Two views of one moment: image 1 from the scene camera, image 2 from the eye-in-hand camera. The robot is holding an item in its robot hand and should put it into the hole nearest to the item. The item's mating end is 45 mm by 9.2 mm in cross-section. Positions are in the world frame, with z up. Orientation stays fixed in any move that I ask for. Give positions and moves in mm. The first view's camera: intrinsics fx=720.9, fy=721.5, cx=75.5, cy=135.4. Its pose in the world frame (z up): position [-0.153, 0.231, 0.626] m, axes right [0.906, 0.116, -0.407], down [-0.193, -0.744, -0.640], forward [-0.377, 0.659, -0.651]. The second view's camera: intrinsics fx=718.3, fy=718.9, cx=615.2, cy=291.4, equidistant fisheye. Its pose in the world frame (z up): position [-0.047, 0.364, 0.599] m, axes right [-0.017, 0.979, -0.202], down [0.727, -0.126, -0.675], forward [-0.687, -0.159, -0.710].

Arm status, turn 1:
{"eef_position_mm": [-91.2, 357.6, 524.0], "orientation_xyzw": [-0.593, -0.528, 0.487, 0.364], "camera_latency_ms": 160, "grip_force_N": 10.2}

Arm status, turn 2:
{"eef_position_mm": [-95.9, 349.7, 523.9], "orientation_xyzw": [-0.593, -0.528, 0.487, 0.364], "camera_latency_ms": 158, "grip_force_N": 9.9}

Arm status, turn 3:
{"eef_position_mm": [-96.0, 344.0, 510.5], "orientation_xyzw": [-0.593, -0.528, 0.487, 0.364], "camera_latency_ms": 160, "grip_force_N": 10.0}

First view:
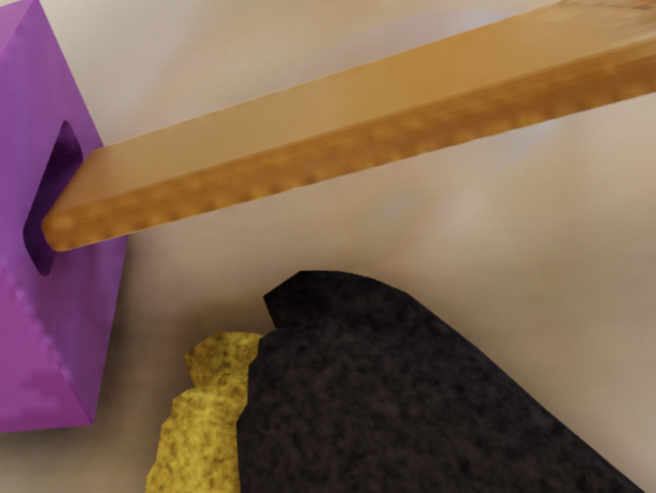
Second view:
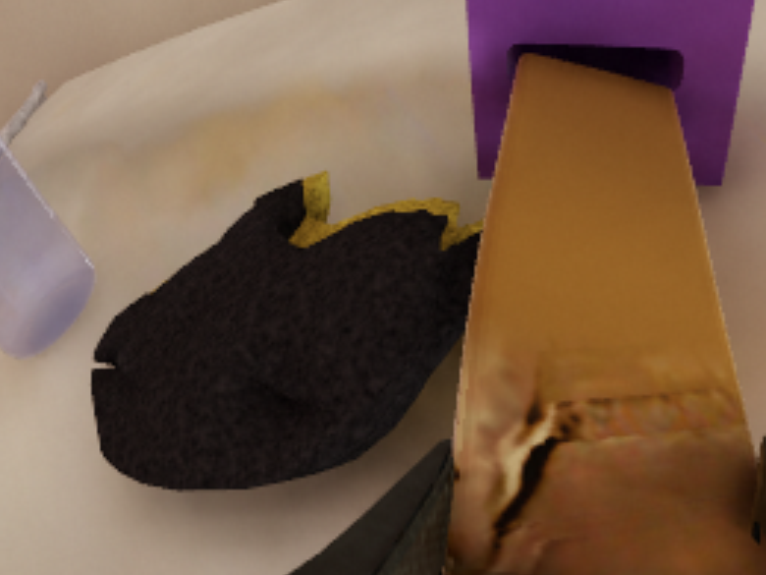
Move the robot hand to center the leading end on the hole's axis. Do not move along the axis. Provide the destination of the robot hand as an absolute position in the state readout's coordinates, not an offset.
[-96.0, 344.6, 513.3]
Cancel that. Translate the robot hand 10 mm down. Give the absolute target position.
[-96.0, 344.0, 500.5]
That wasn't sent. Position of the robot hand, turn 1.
[-91.2, 357.6, 524.0]
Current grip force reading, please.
10.0 N
